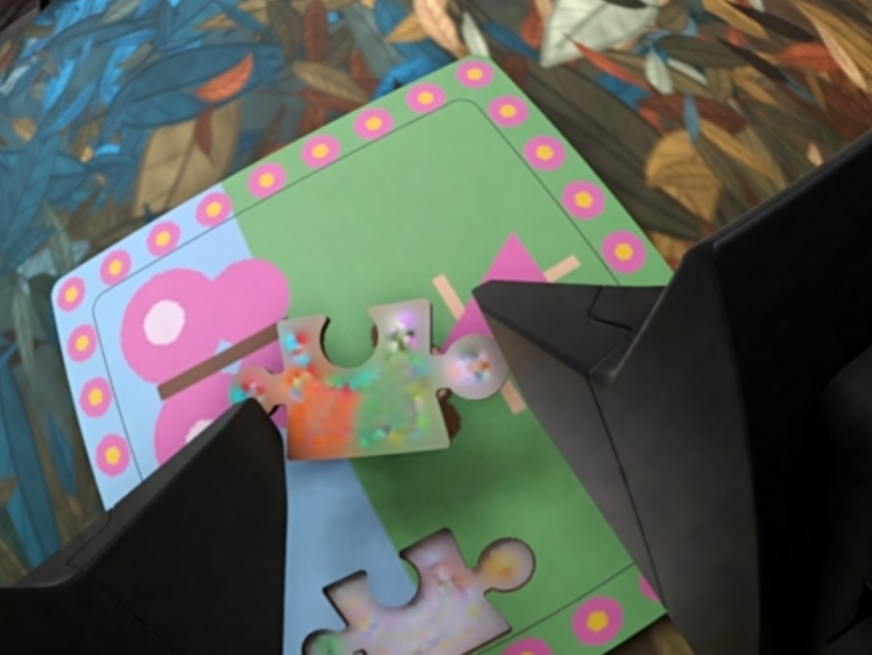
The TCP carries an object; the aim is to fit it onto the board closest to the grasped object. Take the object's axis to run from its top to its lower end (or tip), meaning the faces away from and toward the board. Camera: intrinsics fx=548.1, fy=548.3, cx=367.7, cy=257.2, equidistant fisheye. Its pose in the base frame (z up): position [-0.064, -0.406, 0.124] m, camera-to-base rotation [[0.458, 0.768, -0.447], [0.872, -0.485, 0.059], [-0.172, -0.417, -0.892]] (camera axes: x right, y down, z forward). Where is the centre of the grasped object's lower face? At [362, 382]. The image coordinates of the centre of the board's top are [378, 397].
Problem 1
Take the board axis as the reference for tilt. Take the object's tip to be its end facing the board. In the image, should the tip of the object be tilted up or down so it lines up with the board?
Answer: down
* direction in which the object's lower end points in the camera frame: [0.28, 0.30, 0.91]

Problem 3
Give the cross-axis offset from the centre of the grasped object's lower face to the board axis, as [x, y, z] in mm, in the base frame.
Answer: [-0.9, 0.3, 0.0]

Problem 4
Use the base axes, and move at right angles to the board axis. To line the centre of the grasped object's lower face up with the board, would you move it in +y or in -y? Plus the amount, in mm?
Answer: +y, 0.3 mm

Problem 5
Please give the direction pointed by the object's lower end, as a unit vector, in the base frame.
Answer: [-0.05, 0.15, -0.99]

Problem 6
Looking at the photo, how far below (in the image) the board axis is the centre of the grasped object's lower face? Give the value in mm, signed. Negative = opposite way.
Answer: 1.0

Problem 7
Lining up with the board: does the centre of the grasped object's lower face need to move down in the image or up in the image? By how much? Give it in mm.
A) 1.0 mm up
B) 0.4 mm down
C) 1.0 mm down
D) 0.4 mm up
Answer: A

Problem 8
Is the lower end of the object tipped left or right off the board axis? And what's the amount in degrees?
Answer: right, 6.4 deg

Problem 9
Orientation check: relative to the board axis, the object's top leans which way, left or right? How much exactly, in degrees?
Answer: left, 6.4 deg
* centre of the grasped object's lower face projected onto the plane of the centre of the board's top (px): [379, 401]
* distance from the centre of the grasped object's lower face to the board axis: 1.0 mm
